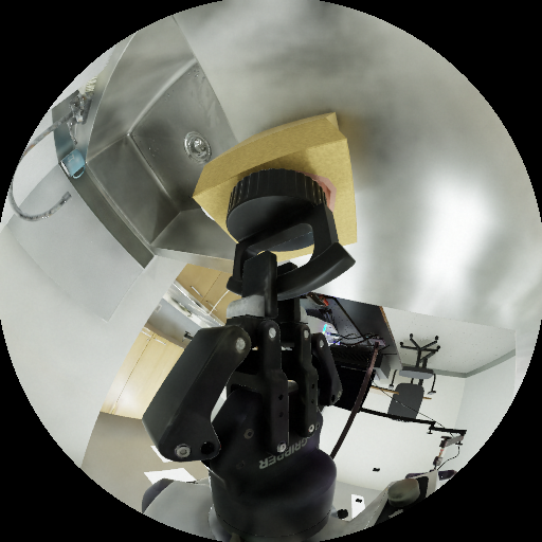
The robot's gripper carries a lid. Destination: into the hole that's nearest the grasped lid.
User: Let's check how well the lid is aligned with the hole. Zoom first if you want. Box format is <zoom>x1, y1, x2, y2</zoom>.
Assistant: <zoom>140, 90, 390, 340</zoom>
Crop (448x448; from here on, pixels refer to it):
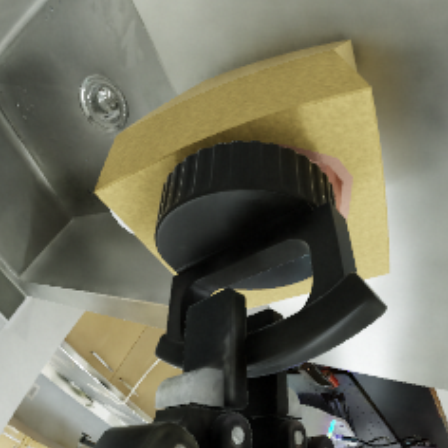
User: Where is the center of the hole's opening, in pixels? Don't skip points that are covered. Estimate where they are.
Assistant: (263, 219)
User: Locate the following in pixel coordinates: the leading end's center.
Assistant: (248, 206)
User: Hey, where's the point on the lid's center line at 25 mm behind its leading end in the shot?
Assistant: (247, 259)
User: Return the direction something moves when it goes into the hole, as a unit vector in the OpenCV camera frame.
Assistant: [-0.05, -0.88, 0.48]
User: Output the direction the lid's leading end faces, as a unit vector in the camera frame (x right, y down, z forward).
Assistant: [0.03, -0.94, 0.34]
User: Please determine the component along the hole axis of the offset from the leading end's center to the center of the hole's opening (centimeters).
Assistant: 0.7
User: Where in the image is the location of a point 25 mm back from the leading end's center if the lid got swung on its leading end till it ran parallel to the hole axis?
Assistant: (253, 252)
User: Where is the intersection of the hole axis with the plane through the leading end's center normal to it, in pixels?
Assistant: (265, 230)
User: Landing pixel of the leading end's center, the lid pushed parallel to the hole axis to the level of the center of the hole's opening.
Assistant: (246, 195)
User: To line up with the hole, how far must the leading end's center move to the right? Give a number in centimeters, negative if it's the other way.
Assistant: 0.6
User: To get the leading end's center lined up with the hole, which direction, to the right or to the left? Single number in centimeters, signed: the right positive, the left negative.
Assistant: 0.6
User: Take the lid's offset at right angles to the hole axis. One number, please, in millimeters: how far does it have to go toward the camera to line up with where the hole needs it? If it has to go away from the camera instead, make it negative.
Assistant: -15 mm
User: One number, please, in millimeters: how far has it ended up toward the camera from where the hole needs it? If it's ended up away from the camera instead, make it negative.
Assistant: +15 mm
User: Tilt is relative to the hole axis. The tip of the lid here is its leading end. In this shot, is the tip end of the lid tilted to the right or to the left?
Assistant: It's tilted to the right.
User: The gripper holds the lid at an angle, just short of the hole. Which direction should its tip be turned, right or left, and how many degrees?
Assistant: Left, 5.6 degrees
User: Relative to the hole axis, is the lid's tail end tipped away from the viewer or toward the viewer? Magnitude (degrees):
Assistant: 8.1° away
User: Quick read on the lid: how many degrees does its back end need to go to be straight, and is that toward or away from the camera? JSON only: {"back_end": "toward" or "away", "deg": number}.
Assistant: {"back_end": "toward", "deg": 8.1}
